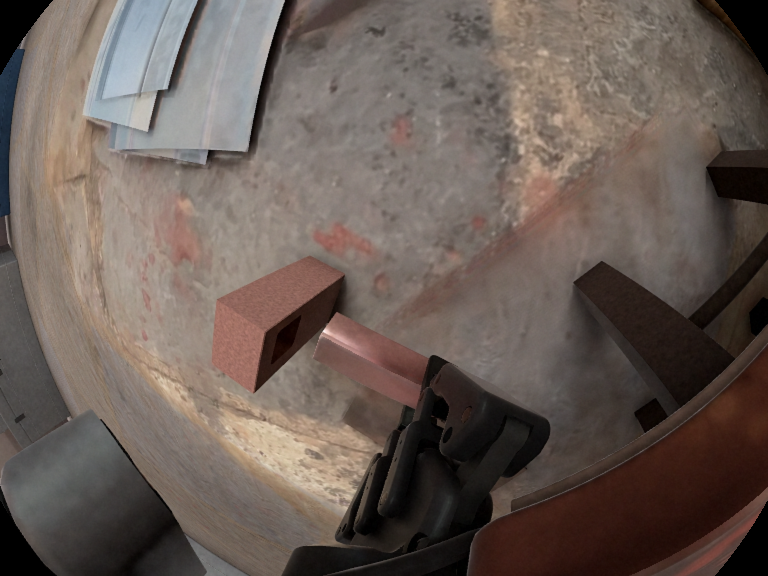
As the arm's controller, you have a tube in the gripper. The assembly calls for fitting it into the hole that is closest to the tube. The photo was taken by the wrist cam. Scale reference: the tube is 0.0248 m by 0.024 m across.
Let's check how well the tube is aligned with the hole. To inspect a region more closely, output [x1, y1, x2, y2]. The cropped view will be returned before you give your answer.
[250, 200, 460, 410]
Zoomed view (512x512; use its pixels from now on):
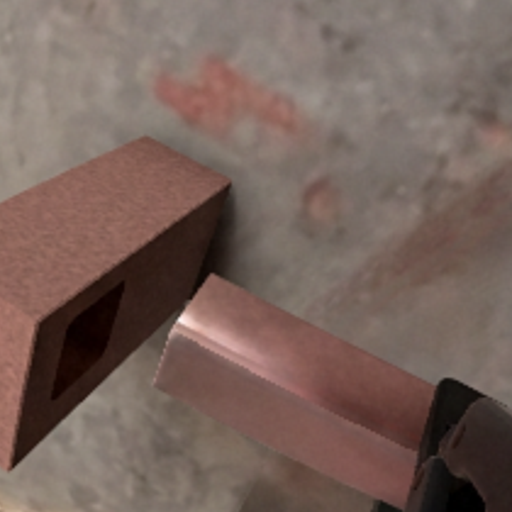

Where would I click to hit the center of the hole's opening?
(88, 340)

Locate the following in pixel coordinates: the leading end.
(182, 329)

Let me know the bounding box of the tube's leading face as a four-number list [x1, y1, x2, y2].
[150, 268, 214, 390]

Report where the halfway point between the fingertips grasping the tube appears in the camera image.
(448, 439)

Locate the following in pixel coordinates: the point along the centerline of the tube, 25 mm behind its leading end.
(271, 376)

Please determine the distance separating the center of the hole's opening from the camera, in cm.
18.7 cm

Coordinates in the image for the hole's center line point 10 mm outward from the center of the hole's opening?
(121, 360)

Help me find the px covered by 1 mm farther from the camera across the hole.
1.2

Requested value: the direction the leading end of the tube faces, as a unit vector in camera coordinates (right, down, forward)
[-0.89, -0.45, 0.03]

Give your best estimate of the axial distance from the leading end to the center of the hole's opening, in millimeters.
19

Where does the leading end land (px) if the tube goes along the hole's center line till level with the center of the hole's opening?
(117, 292)

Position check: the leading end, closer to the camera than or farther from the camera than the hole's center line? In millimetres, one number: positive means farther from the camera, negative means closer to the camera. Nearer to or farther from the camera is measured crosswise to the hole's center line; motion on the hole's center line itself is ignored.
2

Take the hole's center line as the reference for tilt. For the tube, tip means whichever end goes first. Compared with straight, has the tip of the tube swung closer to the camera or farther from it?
closer

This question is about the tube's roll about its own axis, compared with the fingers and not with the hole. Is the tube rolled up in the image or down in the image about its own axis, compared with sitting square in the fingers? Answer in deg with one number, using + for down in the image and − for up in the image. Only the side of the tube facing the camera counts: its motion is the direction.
11.0

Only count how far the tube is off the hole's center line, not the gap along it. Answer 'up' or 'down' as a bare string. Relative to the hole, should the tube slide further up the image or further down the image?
down

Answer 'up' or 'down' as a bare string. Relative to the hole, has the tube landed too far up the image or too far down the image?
up

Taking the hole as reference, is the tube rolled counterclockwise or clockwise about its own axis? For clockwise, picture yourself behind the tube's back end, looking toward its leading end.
counterclockwise

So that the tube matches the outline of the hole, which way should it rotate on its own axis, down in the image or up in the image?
up

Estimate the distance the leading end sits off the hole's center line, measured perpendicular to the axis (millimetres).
14
